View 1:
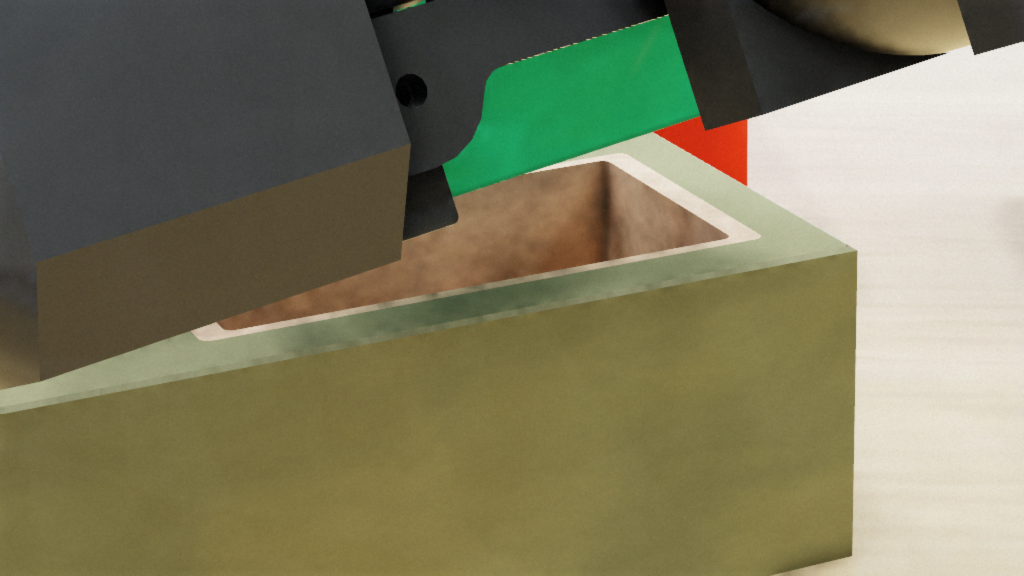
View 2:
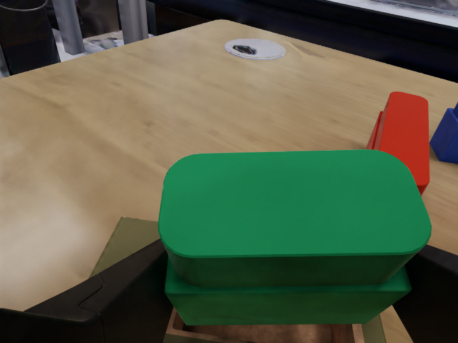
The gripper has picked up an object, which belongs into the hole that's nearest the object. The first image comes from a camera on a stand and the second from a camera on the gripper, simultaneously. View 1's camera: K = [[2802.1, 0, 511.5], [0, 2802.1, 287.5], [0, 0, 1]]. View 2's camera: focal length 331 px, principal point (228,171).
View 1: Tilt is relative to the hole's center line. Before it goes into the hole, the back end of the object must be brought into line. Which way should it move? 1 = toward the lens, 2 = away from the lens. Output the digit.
2
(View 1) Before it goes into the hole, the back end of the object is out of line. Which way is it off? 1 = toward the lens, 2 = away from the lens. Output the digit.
1
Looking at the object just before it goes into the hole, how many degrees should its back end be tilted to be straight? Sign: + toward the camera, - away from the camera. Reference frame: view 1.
-15.9°
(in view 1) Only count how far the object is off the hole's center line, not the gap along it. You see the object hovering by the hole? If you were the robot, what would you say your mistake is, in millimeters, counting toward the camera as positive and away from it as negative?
+1 mm
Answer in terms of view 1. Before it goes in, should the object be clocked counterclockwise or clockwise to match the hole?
clockwise
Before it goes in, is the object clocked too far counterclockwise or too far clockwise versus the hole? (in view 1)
counterclockwise
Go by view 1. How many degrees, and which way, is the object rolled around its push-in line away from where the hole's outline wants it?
7.7° counterclockwise.
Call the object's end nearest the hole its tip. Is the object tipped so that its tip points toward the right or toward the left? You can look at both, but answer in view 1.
Its tip points toward the left.
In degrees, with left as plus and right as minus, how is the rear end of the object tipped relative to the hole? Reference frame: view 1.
-2.6°
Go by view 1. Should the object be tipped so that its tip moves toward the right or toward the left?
Its tip should move toward the right.
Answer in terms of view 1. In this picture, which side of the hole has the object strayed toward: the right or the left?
It has strayed toward the right.
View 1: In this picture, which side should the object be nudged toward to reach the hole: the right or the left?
It should be nudged toward the left.
